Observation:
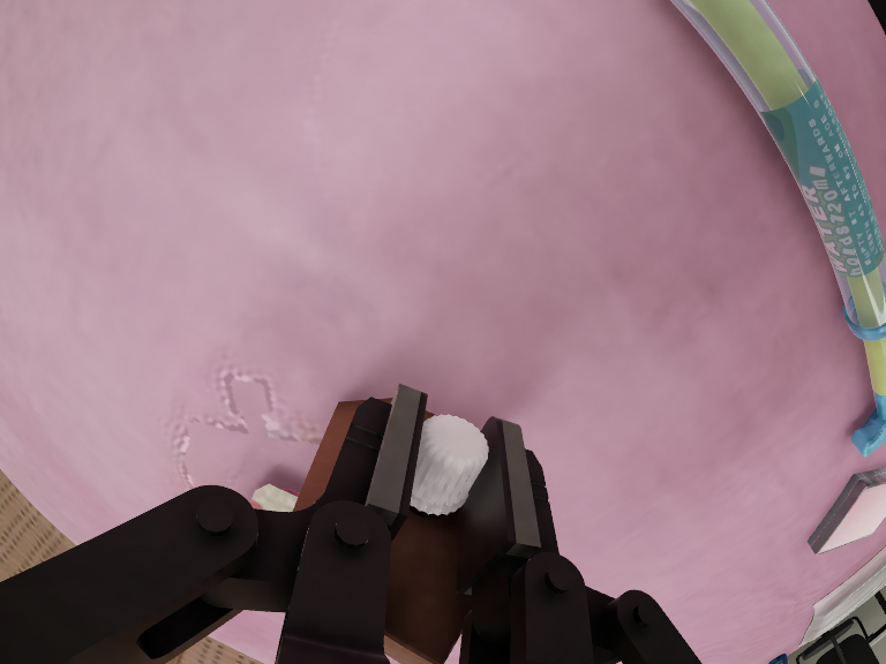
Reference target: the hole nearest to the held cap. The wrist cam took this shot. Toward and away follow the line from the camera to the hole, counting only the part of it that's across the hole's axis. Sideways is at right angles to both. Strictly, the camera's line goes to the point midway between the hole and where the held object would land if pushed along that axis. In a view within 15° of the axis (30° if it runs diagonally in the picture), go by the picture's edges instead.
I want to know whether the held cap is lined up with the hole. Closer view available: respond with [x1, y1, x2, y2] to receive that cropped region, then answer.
[320, 420, 490, 590]
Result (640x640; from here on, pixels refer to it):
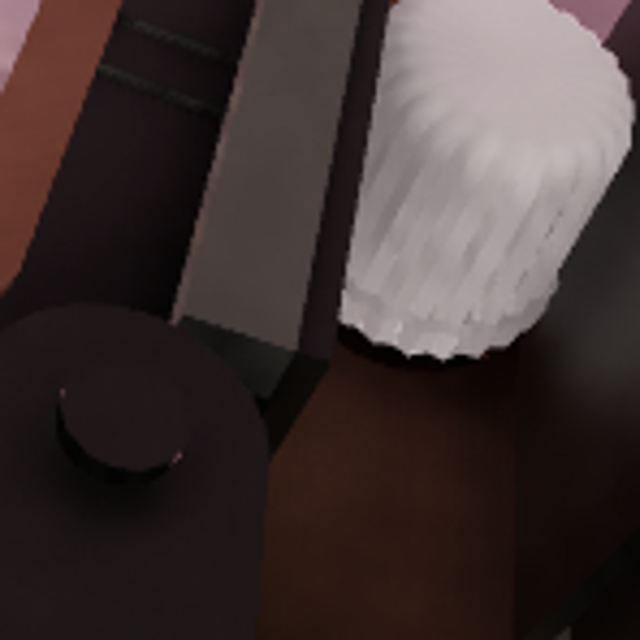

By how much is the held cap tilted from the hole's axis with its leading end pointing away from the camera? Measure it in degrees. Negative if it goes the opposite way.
-9

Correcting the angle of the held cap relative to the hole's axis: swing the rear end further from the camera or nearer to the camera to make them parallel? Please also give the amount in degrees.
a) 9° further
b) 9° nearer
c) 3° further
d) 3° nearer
b

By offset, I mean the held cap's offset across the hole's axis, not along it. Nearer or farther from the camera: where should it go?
farther

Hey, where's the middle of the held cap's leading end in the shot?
(418, 248)

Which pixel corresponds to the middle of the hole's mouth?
(406, 253)

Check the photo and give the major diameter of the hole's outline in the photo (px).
264

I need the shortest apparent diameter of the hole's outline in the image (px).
214

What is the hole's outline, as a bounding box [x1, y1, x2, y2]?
[277, 143, 529, 372]

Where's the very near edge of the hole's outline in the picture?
(342, 346)

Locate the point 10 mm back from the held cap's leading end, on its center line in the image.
(472, 145)

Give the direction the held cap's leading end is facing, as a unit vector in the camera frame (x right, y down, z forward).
[-0.34, 0.83, 0.44]

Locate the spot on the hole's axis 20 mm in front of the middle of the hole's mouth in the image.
(509, 97)

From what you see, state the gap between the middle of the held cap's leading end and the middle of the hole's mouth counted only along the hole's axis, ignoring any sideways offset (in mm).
9.0

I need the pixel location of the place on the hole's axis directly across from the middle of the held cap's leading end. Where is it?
(448, 189)

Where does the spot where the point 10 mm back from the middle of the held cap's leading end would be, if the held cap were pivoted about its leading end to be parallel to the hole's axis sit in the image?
(472, 167)

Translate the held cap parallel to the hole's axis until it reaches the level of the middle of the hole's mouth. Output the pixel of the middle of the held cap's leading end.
(376, 309)
